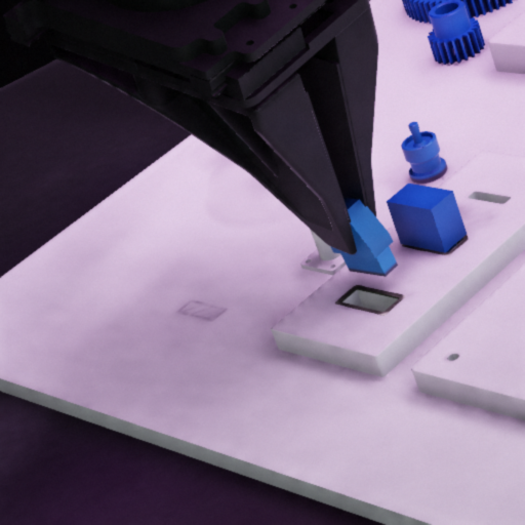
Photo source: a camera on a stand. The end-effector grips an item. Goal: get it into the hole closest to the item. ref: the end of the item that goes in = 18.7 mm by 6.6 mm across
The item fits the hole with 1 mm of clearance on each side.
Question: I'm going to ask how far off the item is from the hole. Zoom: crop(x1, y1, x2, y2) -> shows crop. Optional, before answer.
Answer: crop(300, 200, 450, 350)
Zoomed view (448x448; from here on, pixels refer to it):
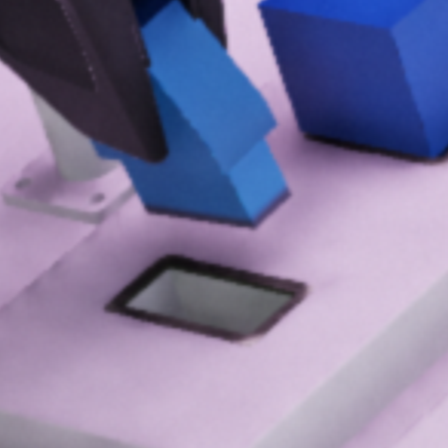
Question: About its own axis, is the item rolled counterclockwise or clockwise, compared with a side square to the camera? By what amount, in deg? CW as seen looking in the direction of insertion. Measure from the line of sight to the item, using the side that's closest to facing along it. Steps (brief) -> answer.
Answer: Across its bottom, its midline runs from (200, 221) to (237, 186)
Square to the camera, that would run from (192, 216) to (244, 190)
So it's rolled about 33° counterclockwise
Answer: counterclockwise, 33°
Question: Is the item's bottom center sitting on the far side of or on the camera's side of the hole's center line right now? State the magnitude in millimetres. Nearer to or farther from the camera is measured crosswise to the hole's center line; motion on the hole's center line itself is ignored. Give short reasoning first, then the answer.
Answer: Bottom at (218, 203), hole at (207, 298)
Gap along the axis ≈ 5.2 mm
Pushed straight in, it lands at (232, 241)
Its miss has a component of 45.1 px away from the camera
Scale that way ≈ 4.44 px/mm
Offset = 45.1 / 4.44 = 10.2 mm
Answer: far side, 10.2 mm
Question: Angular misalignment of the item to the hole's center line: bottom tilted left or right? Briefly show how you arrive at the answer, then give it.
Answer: Bottom at (218, 203)
10 mm back along its center line: (183, 132)
If it were straight, that would be at (192, 130)
The difference has a component of 9.7 px left
At about 8.96 px/mm, that's 9.7 / 8.96 = 1.1 mm
Its top leans asin(1.1 / 10) = 6° that way, so its bottom points right
Answer: right
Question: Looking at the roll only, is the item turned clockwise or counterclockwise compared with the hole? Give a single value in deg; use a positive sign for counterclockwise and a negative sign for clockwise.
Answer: -2
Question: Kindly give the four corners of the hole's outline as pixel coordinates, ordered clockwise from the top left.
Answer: (117, 304), (167, 262), (298, 292), (249, 335)
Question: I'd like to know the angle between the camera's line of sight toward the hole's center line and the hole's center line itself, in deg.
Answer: 60°
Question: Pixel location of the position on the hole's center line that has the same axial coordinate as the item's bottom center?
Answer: (193, 260)
